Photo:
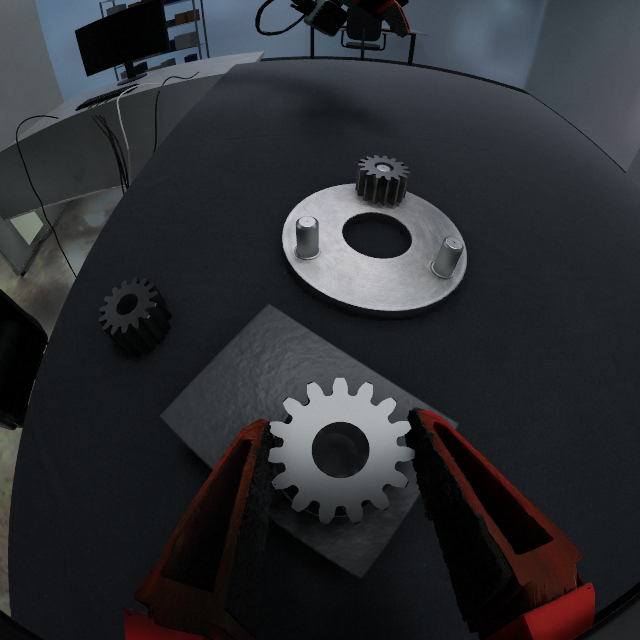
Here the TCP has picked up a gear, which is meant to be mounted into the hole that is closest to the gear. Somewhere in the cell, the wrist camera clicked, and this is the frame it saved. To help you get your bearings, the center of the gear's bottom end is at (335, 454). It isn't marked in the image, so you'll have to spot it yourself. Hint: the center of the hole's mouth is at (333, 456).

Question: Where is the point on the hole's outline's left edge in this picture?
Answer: (270, 455)
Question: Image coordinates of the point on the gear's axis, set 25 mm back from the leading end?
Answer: (340, 449)
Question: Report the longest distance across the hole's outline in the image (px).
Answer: 124 px
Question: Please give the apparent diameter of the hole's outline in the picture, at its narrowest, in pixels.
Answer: 119 px
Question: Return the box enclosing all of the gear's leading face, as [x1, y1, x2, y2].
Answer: [275, 396, 395, 512]
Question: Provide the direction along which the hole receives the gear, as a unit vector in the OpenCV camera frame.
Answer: [-0.01, 0.55, 0.84]
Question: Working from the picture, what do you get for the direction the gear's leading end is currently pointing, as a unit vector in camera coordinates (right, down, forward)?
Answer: [-0.01, 0.46, 0.89]
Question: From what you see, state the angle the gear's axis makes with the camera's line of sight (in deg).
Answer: 4 degrees
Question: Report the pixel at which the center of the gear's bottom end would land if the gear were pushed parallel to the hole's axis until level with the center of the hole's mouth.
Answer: (334, 457)
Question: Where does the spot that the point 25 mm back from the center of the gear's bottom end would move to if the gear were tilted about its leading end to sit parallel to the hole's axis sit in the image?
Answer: (340, 440)
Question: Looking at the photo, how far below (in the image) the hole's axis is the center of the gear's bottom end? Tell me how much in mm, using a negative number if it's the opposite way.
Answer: 0.3
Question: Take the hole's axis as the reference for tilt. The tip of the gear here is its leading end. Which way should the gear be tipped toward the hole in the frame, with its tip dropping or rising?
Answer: dropping
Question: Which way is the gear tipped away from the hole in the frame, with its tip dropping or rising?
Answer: rising
